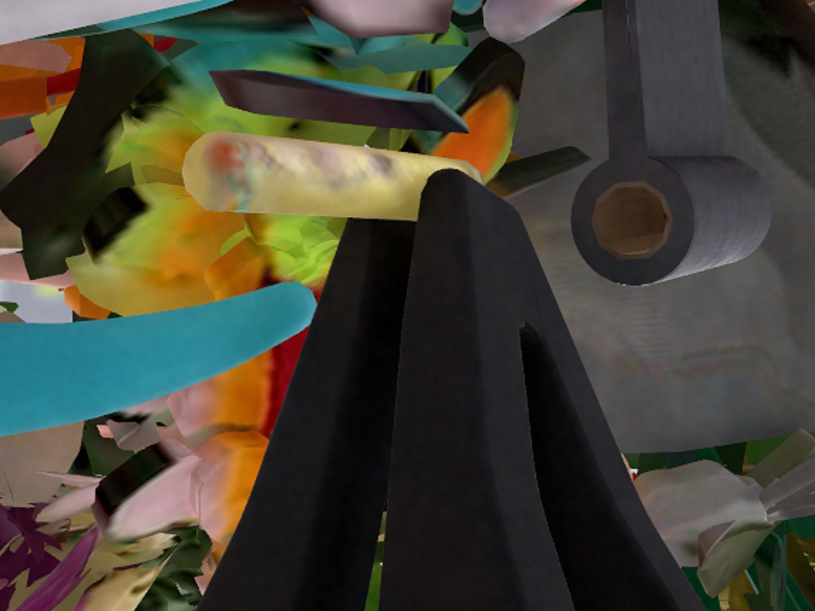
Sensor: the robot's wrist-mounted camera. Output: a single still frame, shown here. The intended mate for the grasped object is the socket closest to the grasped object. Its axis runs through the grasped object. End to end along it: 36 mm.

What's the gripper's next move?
Swing the grasped object's rear end 5° toward the bottom of the picture and 7° nearer to the camera, pivoting on its leading end. Move the grasped object 4 mm toward the bottom of the picture and 12 mm nearer to the camera. Then push it straight in.
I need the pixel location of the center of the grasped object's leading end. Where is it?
[470, 193]
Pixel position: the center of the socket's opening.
[631, 220]
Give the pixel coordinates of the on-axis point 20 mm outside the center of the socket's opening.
[553, 230]
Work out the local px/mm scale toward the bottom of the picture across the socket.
9.5
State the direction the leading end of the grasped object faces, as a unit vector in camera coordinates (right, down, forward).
[0.60, 0.03, 0.80]
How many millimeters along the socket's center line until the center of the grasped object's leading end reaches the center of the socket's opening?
13 mm
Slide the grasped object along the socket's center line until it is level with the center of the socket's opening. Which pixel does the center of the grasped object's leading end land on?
[524, 190]
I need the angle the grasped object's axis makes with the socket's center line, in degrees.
9
